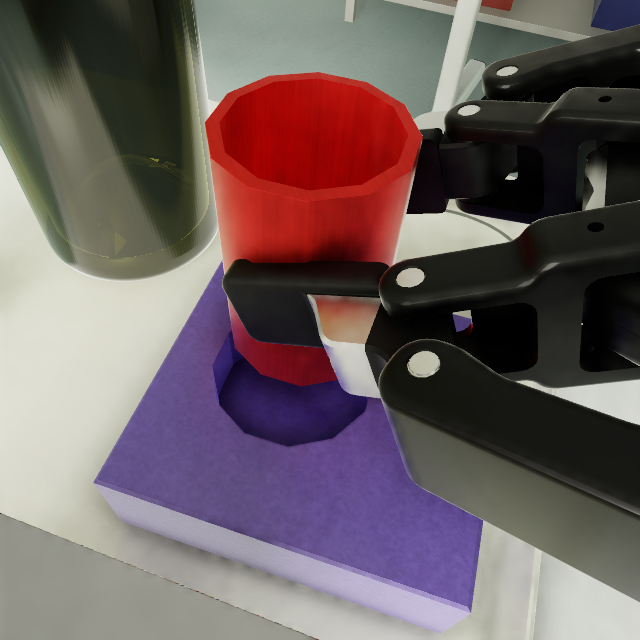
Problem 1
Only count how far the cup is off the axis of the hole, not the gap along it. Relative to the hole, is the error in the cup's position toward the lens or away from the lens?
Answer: Away from the lens

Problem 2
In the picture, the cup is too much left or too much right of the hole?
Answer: Too much right
